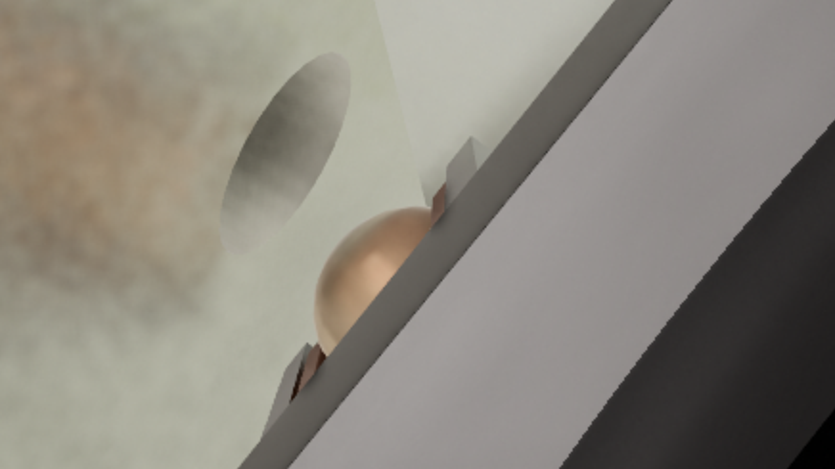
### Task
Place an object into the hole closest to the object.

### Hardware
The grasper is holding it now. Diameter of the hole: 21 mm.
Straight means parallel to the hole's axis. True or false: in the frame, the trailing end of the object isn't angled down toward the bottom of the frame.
False
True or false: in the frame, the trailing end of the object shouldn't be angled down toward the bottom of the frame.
True
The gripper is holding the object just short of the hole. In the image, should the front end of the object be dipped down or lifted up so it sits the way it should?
down
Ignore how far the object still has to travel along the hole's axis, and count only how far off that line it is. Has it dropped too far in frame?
Yes
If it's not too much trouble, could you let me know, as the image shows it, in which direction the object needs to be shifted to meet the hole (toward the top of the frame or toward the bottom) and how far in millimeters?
Toward the top of the frame, 4.3 mm
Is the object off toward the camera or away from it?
away
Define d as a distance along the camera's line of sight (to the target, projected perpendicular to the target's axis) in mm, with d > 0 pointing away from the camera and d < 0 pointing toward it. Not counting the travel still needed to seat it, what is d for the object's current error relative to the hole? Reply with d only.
6.2
